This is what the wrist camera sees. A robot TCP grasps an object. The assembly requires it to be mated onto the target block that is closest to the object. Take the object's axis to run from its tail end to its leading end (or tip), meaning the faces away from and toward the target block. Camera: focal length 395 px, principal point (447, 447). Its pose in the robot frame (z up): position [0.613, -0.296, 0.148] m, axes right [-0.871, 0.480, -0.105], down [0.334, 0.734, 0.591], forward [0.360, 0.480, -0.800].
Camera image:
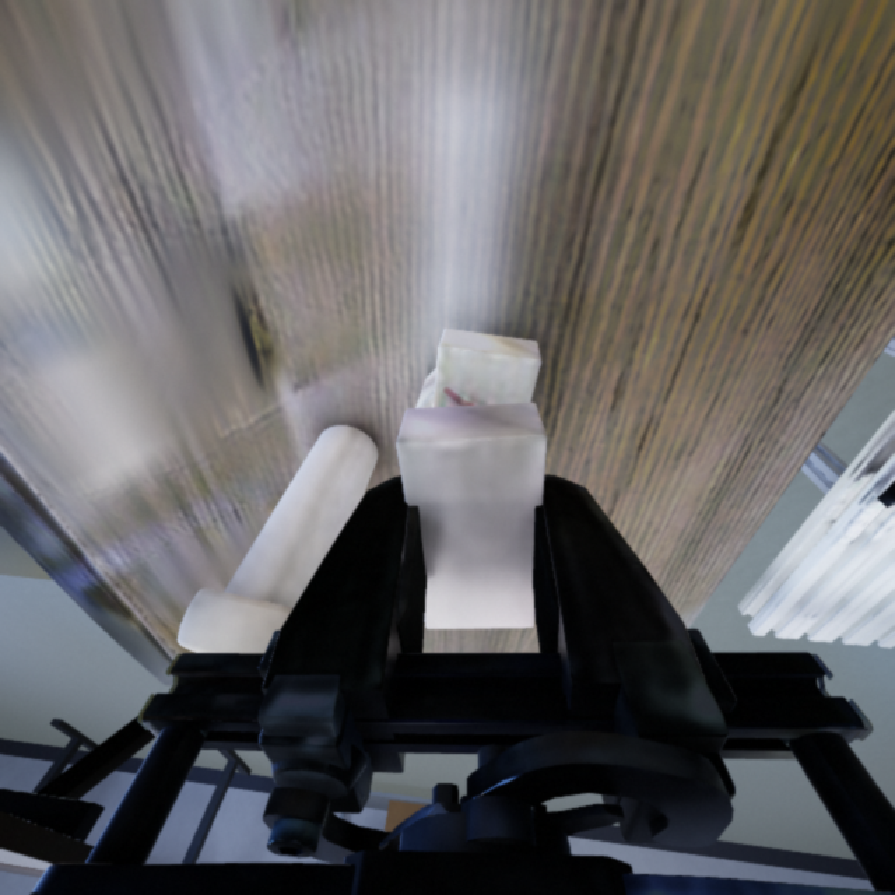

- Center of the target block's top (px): (475, 440)
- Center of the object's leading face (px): (474, 506)
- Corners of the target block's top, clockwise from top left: (438, 345), (544, 361), (502, 511), (422, 499)
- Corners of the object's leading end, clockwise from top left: (405, 407), (535, 401), (526, 582), (429, 583)
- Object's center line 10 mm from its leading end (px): (475, 534)
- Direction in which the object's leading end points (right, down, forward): [0.04, -0.52, 0.85]
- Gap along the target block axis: 29.0 mm
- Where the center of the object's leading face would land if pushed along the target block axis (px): (479, 442)
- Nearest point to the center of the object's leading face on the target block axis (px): (469, 504)
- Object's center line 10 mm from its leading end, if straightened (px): (472, 536)
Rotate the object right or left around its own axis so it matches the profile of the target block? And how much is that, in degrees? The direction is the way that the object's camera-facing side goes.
11° right
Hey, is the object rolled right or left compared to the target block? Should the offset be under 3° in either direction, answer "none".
Left
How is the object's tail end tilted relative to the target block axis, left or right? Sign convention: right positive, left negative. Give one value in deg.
4
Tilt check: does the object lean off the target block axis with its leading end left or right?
Left
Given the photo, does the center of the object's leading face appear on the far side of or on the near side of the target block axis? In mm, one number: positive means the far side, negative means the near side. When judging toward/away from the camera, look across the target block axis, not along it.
0.6
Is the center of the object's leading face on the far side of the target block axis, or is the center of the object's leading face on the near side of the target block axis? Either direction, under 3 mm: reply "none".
none
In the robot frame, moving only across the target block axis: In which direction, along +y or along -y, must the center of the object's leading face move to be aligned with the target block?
-y
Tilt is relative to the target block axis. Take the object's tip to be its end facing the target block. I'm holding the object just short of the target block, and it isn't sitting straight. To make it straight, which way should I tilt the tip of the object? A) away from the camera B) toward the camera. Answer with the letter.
B
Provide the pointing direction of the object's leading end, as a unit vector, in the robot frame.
[0.10, 0.04, -0.99]
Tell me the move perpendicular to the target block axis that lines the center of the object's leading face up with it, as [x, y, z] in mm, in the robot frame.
[0.8, -1.2, 0.0]
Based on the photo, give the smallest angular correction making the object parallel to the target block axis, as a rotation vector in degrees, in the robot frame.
[-2, 6, 0]
